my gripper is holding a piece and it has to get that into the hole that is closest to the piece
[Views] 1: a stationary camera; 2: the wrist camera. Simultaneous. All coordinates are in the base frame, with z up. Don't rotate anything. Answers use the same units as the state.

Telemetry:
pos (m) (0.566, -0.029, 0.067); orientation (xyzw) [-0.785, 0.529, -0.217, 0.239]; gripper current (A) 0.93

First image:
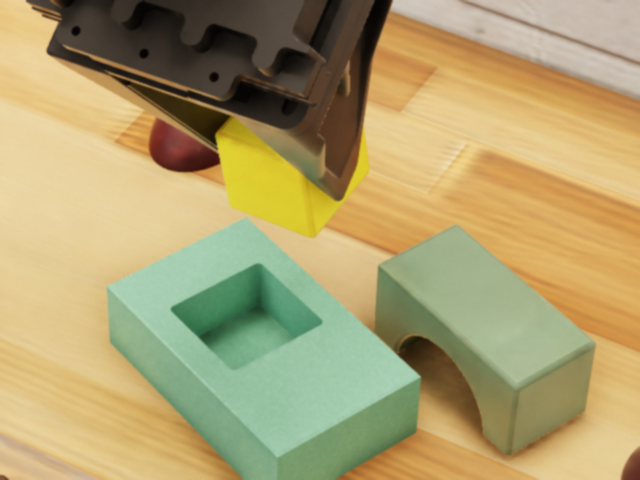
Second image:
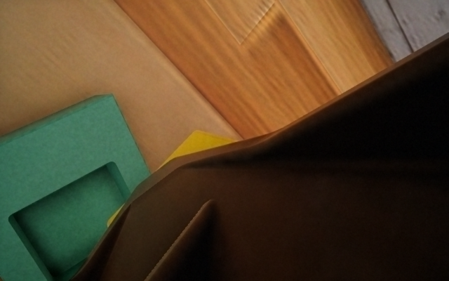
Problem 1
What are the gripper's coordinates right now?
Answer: (0.566, -0.029, 0.067)
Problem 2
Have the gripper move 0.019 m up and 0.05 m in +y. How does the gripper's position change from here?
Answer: (0.000, 0.050, 0.019)
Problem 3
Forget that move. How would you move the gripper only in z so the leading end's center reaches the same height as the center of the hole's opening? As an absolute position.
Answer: (0.566, -0.029, 0.033)
